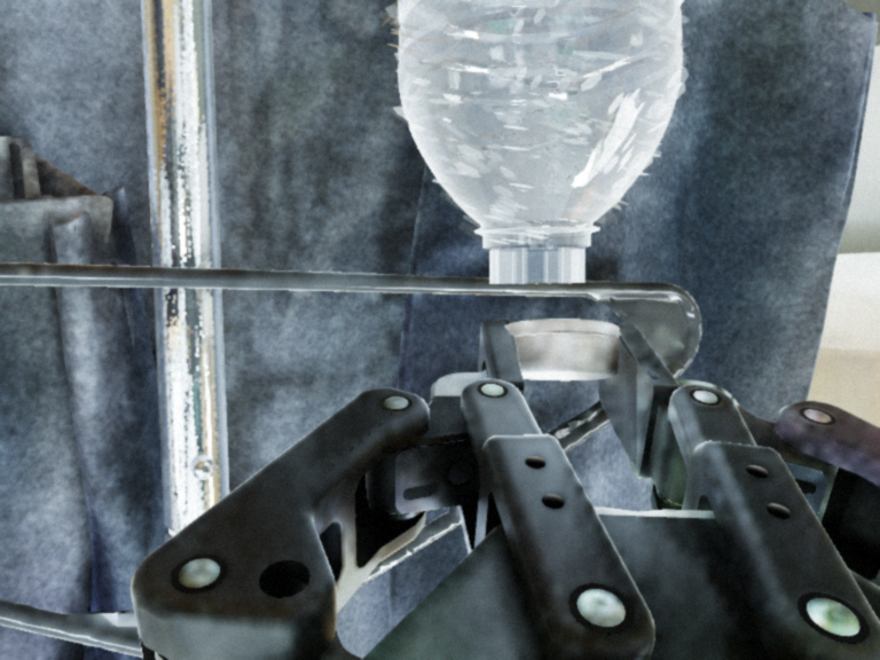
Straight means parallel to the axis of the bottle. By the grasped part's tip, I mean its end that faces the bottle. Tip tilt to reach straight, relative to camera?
13° toward the camera.
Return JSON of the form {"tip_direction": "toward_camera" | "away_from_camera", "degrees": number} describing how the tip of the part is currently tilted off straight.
{"tip_direction": "away_from_camera", "degrees": 13}
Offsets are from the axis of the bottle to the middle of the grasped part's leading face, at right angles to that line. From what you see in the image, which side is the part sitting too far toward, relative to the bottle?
The right
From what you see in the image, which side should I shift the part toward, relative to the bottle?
The left
